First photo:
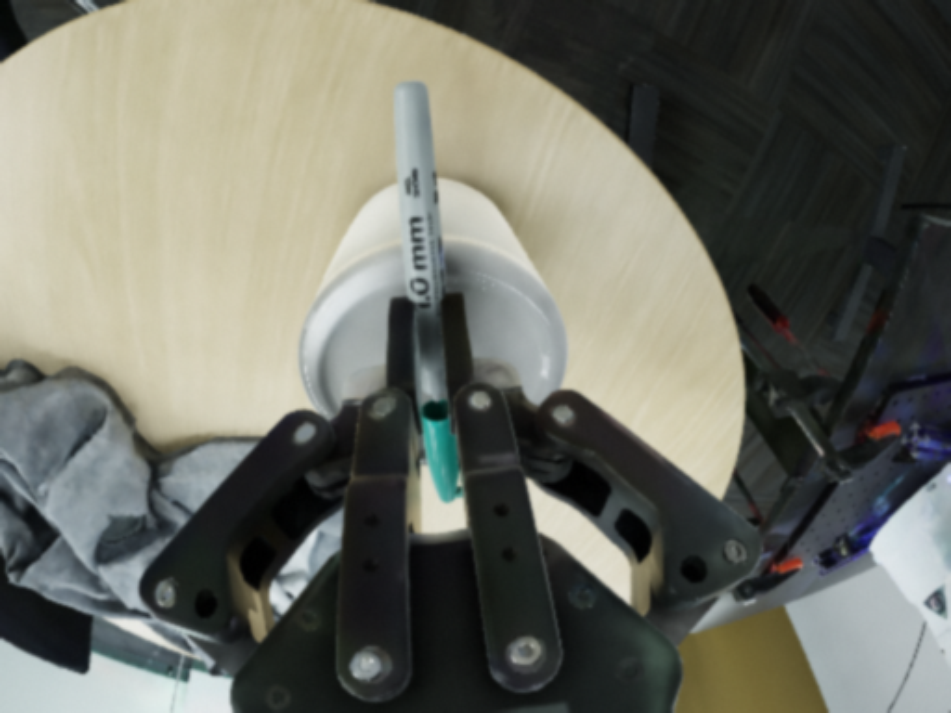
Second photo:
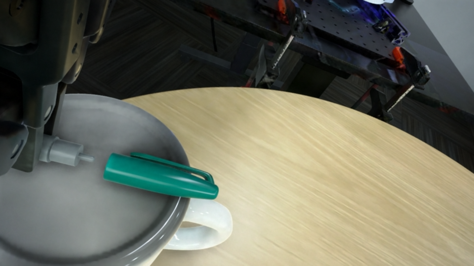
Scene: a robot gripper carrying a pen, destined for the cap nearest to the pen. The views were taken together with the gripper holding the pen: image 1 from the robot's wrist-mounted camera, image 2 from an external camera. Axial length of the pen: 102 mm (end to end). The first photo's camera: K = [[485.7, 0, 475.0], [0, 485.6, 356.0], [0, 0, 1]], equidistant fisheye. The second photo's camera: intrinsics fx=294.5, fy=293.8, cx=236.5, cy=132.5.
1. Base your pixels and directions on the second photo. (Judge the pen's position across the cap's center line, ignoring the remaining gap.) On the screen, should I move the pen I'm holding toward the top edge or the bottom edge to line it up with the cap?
bottom

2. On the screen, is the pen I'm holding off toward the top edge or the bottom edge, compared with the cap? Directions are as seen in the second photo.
top

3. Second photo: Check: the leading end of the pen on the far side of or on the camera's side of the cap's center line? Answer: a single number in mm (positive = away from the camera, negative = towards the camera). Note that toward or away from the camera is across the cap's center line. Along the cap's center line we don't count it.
-1.4

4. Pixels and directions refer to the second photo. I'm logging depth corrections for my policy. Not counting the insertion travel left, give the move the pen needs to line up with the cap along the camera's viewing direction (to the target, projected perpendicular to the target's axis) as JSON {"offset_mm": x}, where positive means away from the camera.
{"offset_mm": 1.4}
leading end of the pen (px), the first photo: [437, 400]
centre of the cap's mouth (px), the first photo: [437, 410]
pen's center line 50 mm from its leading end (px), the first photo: [424, 267]
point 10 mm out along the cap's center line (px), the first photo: [435, 388]
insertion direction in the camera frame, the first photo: [0.03, 0.81, 0.59]
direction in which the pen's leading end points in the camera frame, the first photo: [0.03, 0.81, 0.58]
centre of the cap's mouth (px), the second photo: [108, 165]
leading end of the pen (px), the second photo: [94, 159]
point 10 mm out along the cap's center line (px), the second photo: [84, 159]
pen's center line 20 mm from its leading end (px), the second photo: [45, 147]
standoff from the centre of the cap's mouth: 5.8 mm
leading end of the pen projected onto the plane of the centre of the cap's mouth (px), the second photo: [108, 162]
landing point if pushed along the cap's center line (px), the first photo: [438, 413]
